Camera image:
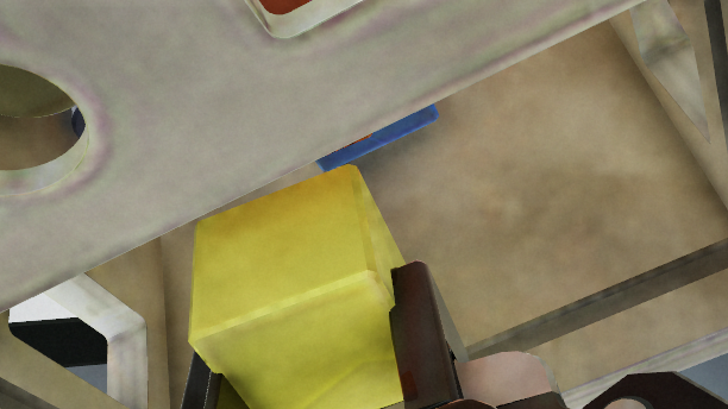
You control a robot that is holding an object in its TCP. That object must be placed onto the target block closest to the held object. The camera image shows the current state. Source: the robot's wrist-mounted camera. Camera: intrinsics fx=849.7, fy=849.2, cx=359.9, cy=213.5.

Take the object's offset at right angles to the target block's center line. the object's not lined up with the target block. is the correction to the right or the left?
to the right
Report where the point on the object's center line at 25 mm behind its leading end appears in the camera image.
(317, 353)
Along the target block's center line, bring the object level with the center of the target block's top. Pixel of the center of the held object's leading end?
(280, 115)
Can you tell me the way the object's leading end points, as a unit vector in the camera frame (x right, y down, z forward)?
[-0.11, -0.62, 0.77]
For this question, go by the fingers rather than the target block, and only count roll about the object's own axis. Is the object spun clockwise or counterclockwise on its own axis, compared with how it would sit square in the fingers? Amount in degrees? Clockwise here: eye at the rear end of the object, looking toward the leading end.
Clockwise, 0.7 degrees
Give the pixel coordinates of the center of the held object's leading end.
(307, 249)
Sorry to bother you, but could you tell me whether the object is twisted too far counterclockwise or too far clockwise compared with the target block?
Clockwise
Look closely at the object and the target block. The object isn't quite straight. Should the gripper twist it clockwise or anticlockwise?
anticlockwise
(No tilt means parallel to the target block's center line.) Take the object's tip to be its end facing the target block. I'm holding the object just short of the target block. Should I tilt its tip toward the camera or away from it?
Toward the camera.
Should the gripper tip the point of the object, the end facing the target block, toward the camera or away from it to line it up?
Toward the camera
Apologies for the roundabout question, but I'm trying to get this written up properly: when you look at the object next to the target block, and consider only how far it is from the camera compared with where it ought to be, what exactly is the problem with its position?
It's too close to the camera
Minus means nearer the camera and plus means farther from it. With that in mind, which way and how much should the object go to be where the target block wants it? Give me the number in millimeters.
+3 mm
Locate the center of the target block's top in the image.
(356, 107)
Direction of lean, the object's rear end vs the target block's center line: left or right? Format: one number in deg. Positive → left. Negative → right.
2.8
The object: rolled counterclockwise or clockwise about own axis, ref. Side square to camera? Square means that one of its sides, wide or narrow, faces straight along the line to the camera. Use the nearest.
Counterclockwise
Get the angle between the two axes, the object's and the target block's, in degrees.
11.4 degrees
